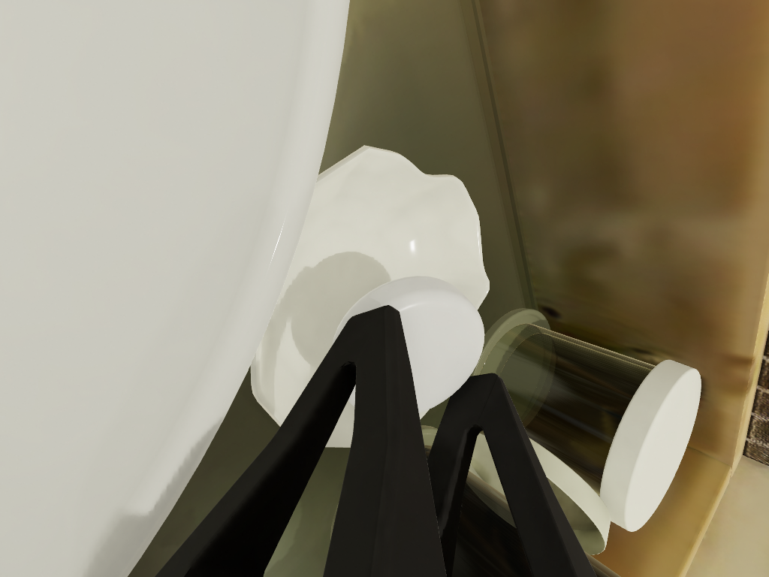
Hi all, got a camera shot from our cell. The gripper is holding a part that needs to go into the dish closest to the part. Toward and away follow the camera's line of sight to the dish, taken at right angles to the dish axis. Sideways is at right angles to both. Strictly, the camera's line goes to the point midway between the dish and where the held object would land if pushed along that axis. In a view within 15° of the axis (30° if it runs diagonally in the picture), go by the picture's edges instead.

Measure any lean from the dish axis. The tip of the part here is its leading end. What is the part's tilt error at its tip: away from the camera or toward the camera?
The tip is off by 9° away from the camera.
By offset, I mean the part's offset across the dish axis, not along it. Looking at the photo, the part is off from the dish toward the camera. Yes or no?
Yes
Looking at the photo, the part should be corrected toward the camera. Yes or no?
No
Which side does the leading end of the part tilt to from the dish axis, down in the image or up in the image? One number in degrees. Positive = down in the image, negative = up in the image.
-21
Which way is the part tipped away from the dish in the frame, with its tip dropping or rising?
rising
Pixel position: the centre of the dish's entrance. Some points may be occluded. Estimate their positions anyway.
(392, 308)
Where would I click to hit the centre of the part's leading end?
(400, 336)
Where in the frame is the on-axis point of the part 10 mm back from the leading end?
(414, 357)
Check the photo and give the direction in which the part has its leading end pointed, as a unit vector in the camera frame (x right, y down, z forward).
[-0.34, -0.50, 0.80]
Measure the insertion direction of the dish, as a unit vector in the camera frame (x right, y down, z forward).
[-0.64, -0.24, 0.73]
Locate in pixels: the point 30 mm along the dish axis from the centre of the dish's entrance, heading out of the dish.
(465, 338)
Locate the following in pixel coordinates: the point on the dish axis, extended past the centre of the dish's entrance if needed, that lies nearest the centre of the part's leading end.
(416, 318)
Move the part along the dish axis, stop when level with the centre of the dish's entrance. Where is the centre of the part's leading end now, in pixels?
(377, 325)
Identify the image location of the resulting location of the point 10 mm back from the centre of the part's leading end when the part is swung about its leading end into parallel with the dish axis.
(424, 348)
